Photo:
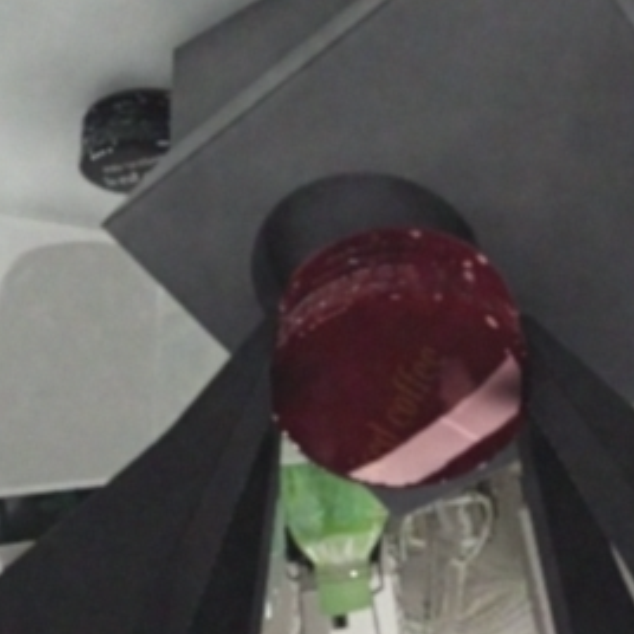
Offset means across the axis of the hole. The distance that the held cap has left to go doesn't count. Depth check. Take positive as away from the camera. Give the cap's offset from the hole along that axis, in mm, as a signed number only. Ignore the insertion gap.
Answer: -1.1
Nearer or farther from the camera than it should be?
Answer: nearer
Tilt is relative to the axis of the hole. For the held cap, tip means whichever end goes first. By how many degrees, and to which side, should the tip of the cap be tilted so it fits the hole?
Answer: 5° to the right
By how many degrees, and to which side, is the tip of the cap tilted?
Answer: 5° to the left
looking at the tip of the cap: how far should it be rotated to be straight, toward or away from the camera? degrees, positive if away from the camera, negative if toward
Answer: +2°
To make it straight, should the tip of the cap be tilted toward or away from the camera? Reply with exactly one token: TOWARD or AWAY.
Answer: AWAY
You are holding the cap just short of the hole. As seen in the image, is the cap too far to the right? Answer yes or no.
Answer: Yes
